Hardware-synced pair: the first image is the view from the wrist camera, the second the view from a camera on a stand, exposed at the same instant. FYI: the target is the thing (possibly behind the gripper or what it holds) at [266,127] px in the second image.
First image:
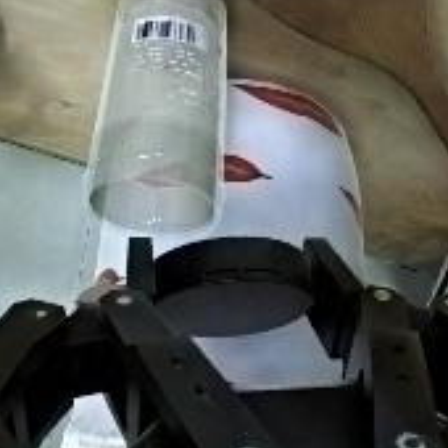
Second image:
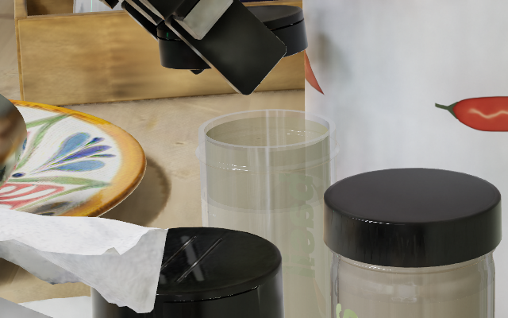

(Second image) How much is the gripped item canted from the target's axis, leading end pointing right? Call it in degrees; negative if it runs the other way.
+5

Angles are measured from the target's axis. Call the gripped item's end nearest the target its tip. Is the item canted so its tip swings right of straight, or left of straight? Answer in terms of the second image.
Right

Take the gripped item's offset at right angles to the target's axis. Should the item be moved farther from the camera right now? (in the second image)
No

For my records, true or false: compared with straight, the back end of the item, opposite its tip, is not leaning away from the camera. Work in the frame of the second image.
False

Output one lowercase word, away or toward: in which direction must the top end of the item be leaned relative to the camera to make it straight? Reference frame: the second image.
toward

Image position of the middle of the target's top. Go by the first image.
(151, 212)

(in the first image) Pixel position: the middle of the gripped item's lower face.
(227, 274)

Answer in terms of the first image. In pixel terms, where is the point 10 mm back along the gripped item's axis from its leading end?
(229, 304)

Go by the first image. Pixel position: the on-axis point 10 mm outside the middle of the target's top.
(147, 240)

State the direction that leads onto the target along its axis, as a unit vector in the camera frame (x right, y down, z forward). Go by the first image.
[0.13, -0.87, 0.47]

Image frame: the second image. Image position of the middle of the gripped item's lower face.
(234, 54)

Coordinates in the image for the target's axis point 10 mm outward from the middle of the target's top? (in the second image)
(266, 99)

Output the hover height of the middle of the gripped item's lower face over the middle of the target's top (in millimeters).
19.6 mm

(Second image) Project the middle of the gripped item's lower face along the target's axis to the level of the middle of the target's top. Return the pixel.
(236, 109)

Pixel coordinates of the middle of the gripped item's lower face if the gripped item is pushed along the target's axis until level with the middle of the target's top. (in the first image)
(229, 217)

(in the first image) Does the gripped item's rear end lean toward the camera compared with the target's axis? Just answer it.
yes

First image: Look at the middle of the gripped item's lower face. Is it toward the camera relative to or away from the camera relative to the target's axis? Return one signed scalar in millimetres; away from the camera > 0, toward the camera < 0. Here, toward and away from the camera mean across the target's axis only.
-0.7
